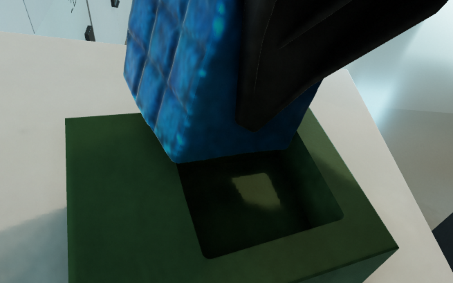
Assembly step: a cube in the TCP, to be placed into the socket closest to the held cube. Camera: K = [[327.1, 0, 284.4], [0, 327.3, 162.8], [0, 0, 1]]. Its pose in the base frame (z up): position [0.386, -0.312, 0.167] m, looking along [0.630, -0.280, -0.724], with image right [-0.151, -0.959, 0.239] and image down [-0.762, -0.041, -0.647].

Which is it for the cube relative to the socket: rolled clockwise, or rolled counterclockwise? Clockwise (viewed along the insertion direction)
Counterclockwise
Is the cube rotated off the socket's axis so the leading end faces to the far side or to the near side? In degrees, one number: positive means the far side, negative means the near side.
-13
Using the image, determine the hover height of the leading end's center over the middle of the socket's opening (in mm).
11 mm
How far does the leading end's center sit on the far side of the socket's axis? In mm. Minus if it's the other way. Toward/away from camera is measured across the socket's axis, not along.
21
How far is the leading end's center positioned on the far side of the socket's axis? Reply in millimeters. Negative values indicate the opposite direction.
21
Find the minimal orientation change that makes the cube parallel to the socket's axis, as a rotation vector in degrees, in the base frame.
[-12, -11, 0]
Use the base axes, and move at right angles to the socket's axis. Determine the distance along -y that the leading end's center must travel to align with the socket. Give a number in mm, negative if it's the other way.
22
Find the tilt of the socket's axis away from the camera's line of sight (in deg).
40°
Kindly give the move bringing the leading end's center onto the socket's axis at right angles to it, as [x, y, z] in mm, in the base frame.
[-24.6, -21.8, 0.0]
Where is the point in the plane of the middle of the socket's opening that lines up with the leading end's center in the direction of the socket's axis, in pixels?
(205, 132)
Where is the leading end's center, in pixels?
(206, 115)
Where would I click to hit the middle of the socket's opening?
(254, 174)
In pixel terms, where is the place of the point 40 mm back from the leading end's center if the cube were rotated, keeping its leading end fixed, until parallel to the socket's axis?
(214, 32)
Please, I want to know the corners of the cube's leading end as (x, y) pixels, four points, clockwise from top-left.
(117, 74), (229, 84), (290, 153), (170, 164)
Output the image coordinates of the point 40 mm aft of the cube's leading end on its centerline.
(235, 30)
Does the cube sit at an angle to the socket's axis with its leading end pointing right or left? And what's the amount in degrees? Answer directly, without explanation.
Left, 10°
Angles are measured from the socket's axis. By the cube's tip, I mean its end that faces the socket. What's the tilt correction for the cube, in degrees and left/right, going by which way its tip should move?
10° right
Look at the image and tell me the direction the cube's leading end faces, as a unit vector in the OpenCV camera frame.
[-0.40, 0.75, 0.52]
